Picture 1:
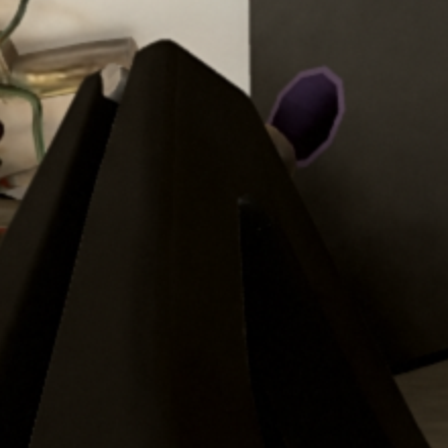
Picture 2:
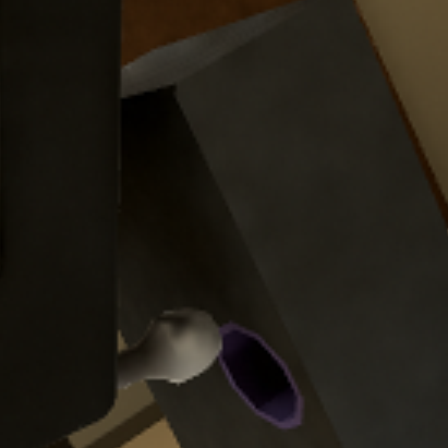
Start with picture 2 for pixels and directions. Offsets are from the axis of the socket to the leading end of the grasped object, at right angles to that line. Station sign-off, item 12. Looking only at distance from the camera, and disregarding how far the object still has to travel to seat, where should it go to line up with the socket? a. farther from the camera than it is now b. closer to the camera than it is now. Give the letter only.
a
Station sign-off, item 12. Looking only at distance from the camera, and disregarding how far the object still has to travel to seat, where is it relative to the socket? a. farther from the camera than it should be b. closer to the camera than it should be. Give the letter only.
b
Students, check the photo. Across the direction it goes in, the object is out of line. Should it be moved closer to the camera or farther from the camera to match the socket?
Farther
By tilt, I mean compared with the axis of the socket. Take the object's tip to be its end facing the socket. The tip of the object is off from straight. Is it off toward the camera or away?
toward
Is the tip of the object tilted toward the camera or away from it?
toward
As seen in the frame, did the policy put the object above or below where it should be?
Above
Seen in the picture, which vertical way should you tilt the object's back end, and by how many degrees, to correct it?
Down, 11.0°
